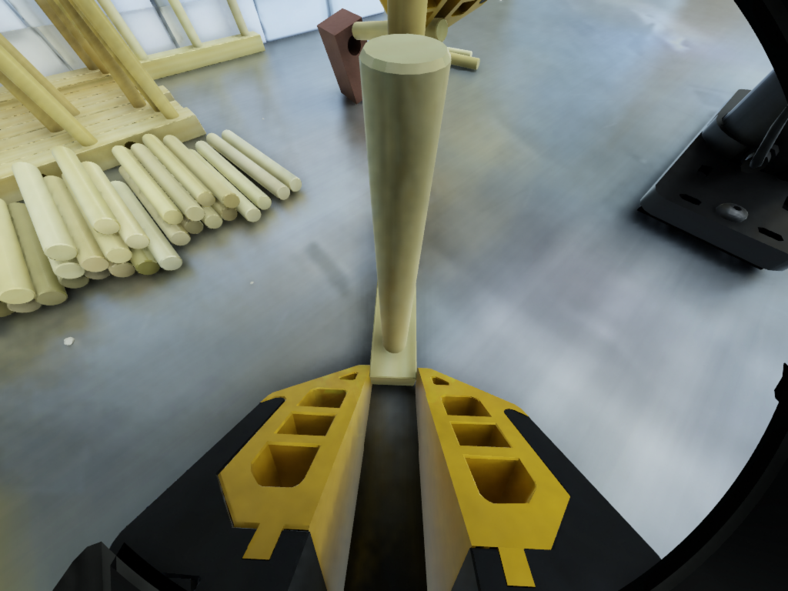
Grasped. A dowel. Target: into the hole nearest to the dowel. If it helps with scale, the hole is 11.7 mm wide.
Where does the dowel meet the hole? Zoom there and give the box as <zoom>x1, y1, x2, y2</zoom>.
<zoom>340, 0, 440, 100</zoom>
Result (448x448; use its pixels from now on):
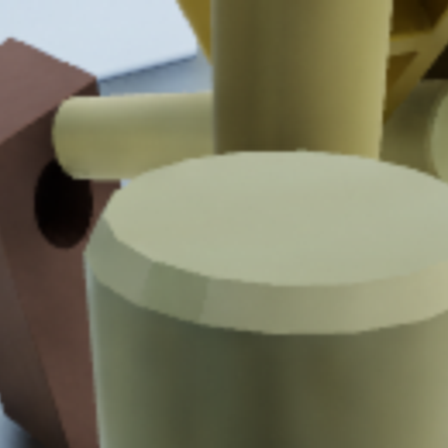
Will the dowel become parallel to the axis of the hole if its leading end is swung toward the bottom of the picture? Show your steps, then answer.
Leading end at [75, 139]
50 mm back along its center line: [254, 138]
If it were straight, that would be at [249, 228]
The difference has a component of 83.7 px toward the top of the picture
At about 9.64 px/mm, that's 83.7 / 9.64 = 8.7 mm
Its back end leans asin(8.7 / 50) = 10° that way, so its leading end points toward the bottom of the picture
Answer: No
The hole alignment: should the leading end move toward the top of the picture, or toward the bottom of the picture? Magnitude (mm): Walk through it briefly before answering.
Leading end at [75, 139], hole at [63, 204]
Gap along the axis ≈ 5.1 mm
Pushed straight in, it lands at [60, 131]
Its miss has a component of 65.2 px toward the top of the picture
Scale that way ≈ 8.01 px/mm
Offset = 65.2 / 8.01 = 8.1 mm
Answer: 8.1 mm down
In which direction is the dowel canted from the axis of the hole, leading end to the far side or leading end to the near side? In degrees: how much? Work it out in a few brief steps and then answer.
Leading end at [75, 139]
50 mm back along its center line: [254, 138]
If it were straight, that would be at [249, 228]
The difference has a component of 16.3 px to the near side
At about 5.94 px/mm, that's 16.3 / 5.94 = 2.7 mm
Its back end leans asin(2.7 / 50) = 3° that way, so its leading end points to the far side
Answer: 3° to the far side
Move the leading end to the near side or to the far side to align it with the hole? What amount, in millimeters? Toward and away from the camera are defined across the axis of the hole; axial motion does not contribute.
3.3 mm to the far side
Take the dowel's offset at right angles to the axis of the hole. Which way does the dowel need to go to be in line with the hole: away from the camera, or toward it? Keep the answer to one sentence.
It needs to go away from the camera.
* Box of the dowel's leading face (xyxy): [51, 97, 99, 179]
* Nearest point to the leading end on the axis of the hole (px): [78, 212]
